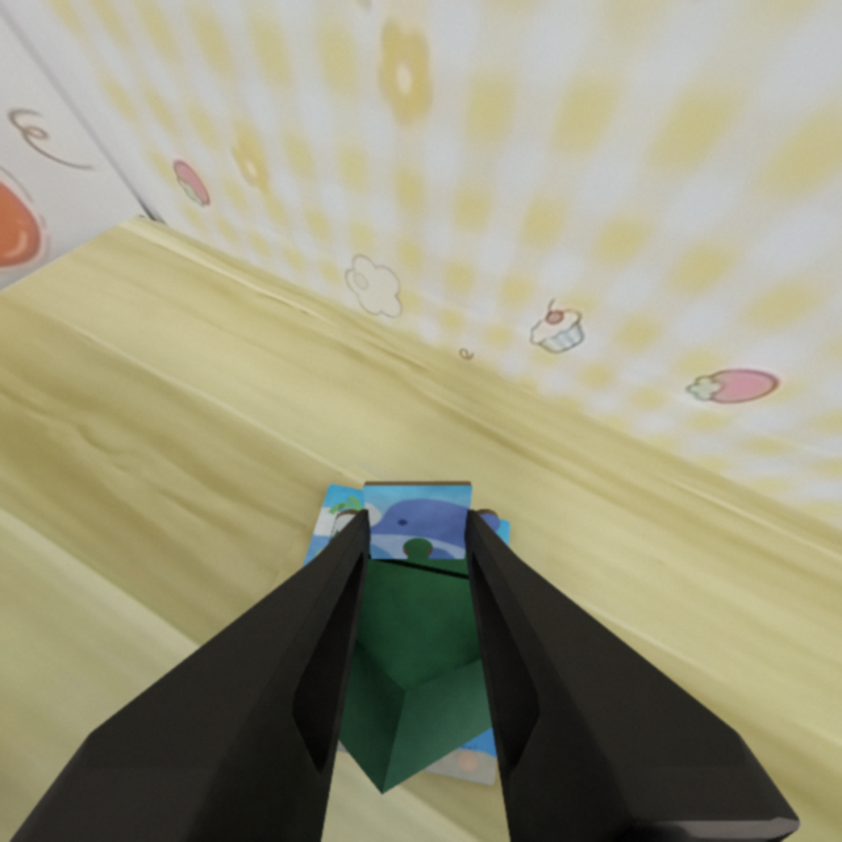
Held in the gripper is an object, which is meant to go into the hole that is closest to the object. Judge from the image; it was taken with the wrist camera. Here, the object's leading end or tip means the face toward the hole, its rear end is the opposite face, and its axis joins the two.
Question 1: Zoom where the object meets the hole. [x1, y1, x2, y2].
[230, 350, 570, 690]
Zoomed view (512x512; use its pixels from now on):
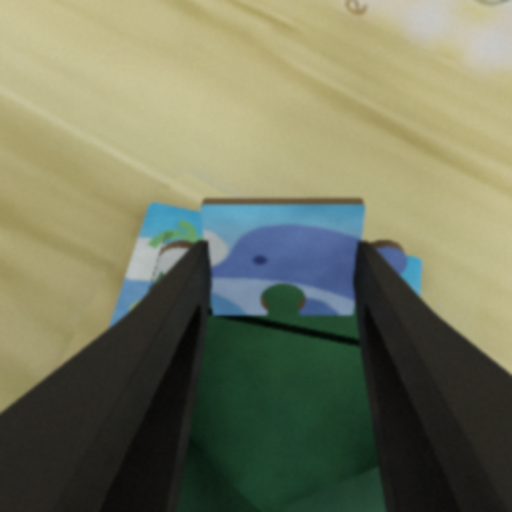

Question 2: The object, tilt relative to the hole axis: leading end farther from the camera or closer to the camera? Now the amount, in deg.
17.4° farther

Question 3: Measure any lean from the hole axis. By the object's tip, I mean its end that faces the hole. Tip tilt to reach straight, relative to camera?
17.4° toward the camera.

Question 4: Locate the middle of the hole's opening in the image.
x=281, y=326

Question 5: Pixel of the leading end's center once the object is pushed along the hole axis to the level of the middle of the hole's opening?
x=273, y=353

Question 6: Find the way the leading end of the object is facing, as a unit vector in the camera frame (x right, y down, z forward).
[0.00, 0.90, 0.44]

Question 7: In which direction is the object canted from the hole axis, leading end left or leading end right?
Right

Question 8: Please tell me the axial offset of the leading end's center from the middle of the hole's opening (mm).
13.9

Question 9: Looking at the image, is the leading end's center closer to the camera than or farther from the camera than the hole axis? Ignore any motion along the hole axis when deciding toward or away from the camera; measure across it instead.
Closer

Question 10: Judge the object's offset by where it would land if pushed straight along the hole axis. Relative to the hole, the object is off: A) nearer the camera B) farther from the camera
A

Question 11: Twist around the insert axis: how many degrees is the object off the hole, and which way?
4.7°, counterclockwise

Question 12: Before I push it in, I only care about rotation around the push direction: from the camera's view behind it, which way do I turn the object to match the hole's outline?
Clockwise

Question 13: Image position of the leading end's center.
x=283, y=311

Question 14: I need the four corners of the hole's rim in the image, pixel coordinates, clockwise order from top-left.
x=182, y=301, x=382, y=344, x=384, y=352, x=179, y=308
